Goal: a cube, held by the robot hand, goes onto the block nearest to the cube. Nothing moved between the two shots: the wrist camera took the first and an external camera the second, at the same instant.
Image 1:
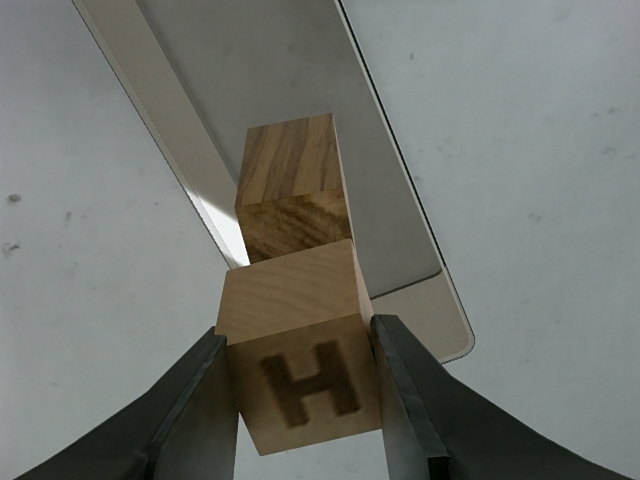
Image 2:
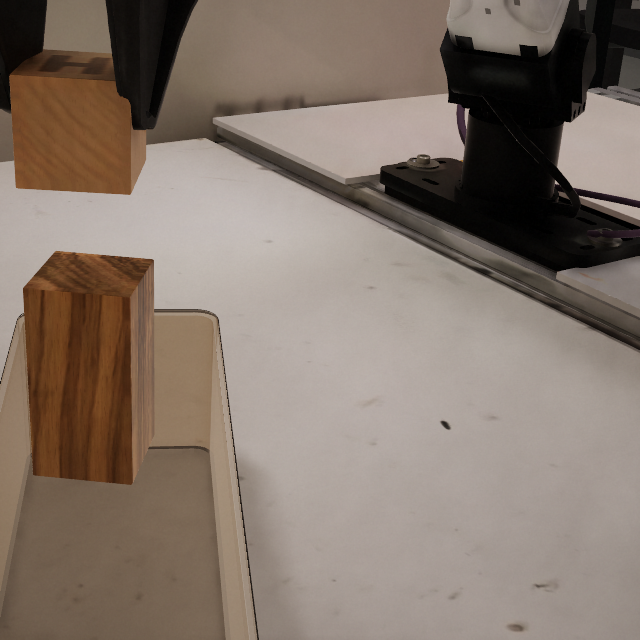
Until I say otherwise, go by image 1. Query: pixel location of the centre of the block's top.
[299, 244]
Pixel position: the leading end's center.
[306, 305]
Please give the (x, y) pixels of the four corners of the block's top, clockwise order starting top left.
[232, 206], [343, 186], [361, 280], [258, 298]
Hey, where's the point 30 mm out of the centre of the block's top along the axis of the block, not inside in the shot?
[299, 309]
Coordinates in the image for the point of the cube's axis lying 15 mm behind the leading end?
[306, 344]
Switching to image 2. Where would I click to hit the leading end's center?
[83, 174]
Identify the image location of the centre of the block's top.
[90, 272]
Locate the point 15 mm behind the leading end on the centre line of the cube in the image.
[82, 119]
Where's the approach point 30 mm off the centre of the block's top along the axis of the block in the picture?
[88, 167]
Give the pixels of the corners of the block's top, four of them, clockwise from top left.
[54, 249], [155, 258], [130, 297], [21, 287]
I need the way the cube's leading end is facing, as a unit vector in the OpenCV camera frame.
[-0.06, 0.90, 0.43]
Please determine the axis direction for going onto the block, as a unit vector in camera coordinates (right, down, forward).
[-0.06, 0.91, 0.41]
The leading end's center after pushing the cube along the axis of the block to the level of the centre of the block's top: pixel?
[86, 271]
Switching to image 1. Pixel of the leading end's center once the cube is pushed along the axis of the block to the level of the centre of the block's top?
[304, 246]
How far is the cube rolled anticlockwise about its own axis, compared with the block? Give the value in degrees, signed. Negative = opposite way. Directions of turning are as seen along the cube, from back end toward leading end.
6
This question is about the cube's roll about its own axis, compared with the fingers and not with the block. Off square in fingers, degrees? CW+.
-13°
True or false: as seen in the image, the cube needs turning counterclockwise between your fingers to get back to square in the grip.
False
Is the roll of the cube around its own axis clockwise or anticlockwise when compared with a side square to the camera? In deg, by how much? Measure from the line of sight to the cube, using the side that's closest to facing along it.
16° anticlockwise
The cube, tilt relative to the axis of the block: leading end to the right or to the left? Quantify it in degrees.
1° right
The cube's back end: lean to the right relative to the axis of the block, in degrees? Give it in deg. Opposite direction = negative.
-1
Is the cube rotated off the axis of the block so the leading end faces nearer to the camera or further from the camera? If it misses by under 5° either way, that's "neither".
neither
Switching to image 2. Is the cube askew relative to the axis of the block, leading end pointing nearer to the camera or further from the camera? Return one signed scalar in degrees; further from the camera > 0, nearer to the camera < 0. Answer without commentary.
2
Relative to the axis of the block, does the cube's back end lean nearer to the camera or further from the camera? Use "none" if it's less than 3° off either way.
none
